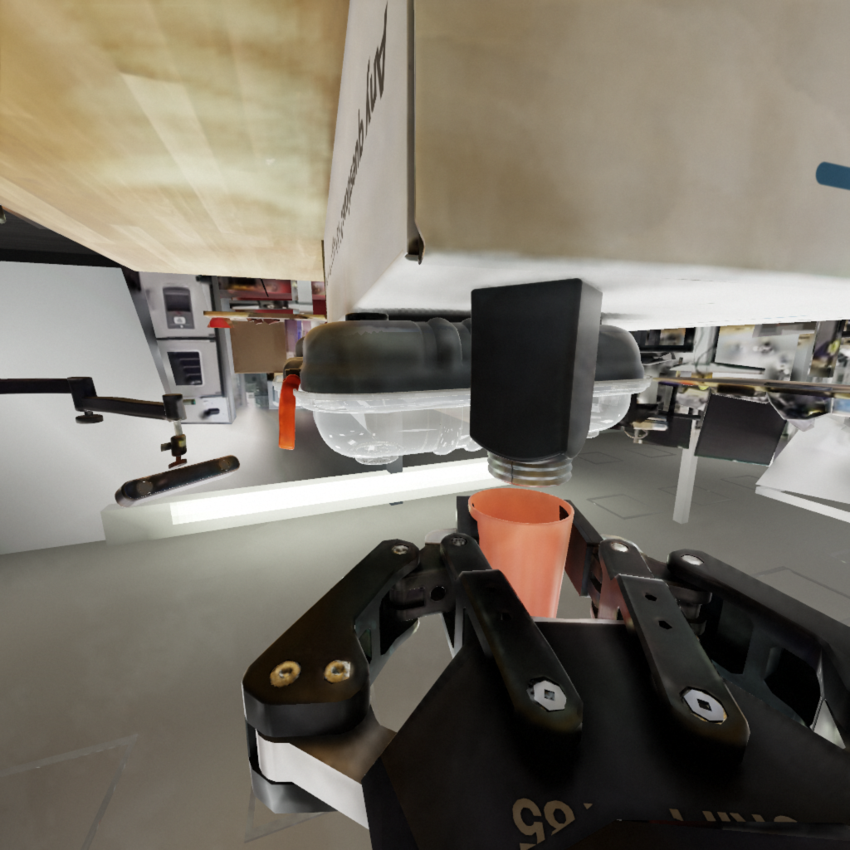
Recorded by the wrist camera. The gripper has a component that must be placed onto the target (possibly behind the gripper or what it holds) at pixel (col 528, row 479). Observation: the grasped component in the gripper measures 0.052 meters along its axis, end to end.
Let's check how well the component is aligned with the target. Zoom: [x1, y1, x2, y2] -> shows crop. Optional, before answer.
[430, 400, 610, 580]
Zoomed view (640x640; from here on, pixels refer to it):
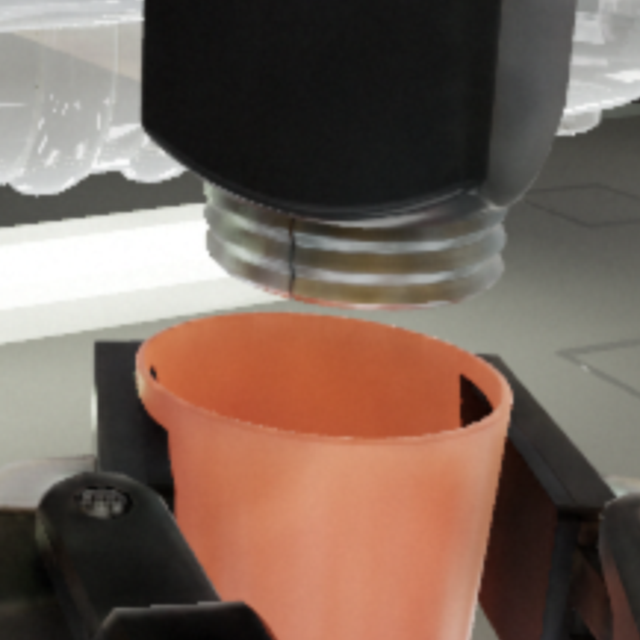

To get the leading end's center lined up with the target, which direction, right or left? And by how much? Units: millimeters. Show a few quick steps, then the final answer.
Leading end at (318, 363), target at (350, 282)
Gap along the axis ≈ 10.7 mm
Pushed straight on, it lands at (323, 272)
Its miss has a component of 27.6 px left
Scale that way ≈ 9.56 px/mm
Offset = 27.6 / 9.56 = 2.9 mm
=> Right, 2.9 mm

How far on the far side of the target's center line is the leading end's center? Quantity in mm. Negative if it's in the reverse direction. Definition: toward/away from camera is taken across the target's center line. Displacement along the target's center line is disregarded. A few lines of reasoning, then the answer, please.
Leading end at (318, 363), target at (350, 282)
Gap along the axis ≈ 10.7 mm
Pushed straight on, it lands at (323, 272)
Its miss has a component of 7.4 px farther from the camera
Scale that way ≈ 3.06 px/mm
Offset = 7.4 / 3.06 = 2.4 mm
=> 2.4

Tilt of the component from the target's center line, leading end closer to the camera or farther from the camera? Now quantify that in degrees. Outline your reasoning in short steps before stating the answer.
Leading end at (318, 363)
30 mm back along its center line: (308, 616)
If it were straight, that would be at (305, 605)
The difference has a component of 10.9 px closer to the camera
At about 4.99 px/mm, that's 10.9 / 4.99 = 2.2 mm
Its tail end leans asin(2.2 / 30) = 4° that way, so its leading end points farther from the camera
=> Farther, 4 degrees

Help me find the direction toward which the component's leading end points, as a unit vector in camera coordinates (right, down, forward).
[0.00, -0.99, -0.13]
